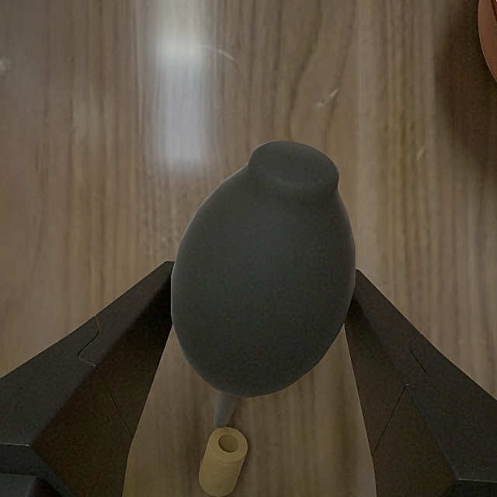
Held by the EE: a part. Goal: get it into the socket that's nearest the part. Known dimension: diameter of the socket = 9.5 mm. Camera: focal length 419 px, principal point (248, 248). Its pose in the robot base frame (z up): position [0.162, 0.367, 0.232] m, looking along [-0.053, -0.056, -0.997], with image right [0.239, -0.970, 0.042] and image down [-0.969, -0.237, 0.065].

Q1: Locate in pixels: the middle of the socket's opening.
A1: (228, 443)
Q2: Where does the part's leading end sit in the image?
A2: (220, 421)
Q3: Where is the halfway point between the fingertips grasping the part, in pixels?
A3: (264, 271)
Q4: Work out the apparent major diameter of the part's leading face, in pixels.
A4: 15
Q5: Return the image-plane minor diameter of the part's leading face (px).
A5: 14
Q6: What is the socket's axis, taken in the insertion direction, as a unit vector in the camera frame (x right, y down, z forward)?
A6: [-0.24, 0.87, 0.43]
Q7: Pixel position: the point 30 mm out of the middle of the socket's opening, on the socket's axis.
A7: (243, 396)
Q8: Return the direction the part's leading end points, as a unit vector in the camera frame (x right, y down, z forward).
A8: [-0.17, 0.73, 0.66]
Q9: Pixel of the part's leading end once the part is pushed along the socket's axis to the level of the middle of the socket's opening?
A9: (215, 439)
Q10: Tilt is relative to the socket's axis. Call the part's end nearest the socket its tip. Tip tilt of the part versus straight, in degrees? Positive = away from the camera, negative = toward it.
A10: +16°
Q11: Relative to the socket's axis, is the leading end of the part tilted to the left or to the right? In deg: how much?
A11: 0 degrees
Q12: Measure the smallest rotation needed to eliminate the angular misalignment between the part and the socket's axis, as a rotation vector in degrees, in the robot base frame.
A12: [1, 16, -2]
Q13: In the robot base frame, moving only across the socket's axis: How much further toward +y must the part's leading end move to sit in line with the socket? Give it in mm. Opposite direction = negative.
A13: -6
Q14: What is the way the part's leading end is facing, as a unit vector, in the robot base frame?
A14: [-0.78, -0.04, -0.62]
